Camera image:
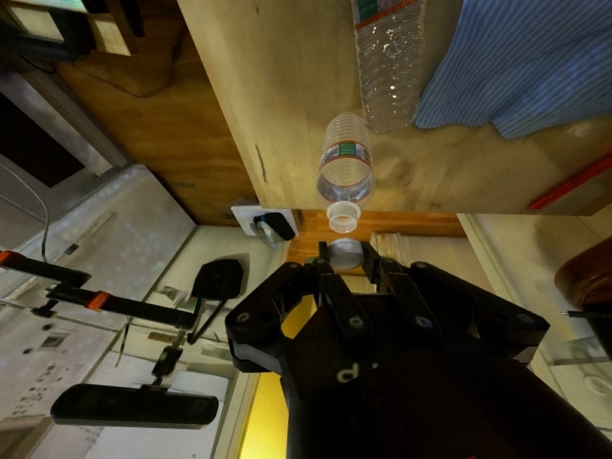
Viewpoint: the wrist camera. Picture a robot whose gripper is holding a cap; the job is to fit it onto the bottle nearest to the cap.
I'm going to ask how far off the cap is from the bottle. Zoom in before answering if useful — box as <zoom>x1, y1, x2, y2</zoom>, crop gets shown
<zoom>280, 190, 380, 290</zoom>
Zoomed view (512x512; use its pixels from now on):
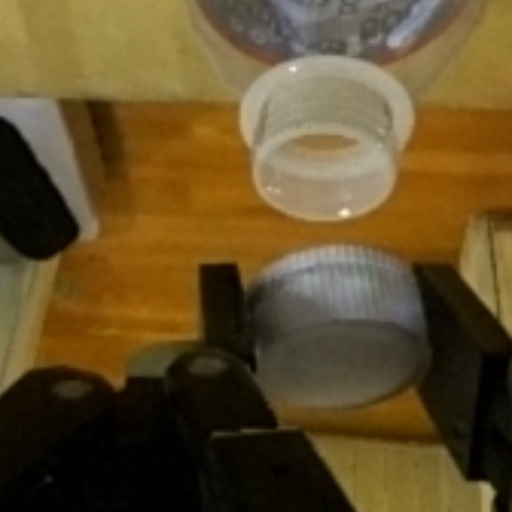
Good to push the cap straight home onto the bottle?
No. Tilt the cap's rear end 9° left, pivoting on its leading end. Shift the cap 2 mm left and 11 mm toward the camera. Then slide it straight on.
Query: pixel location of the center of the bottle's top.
(323, 177)
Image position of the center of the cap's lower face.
(328, 297)
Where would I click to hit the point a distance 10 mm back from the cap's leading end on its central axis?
(336, 346)
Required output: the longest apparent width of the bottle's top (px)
143
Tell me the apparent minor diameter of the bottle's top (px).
93
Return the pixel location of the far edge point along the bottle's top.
(321, 222)
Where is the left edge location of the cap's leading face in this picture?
(241, 304)
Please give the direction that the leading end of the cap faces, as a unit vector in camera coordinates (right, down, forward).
[0.00, -0.75, 0.66]
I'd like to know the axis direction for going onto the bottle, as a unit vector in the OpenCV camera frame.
[0.16, -0.76, 0.63]
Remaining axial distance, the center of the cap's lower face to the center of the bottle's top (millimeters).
18 mm
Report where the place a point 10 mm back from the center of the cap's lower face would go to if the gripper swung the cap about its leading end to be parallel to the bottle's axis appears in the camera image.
(326, 346)
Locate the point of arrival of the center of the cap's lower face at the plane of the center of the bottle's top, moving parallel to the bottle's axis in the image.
(330, 217)
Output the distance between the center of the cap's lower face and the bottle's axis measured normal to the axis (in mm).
11
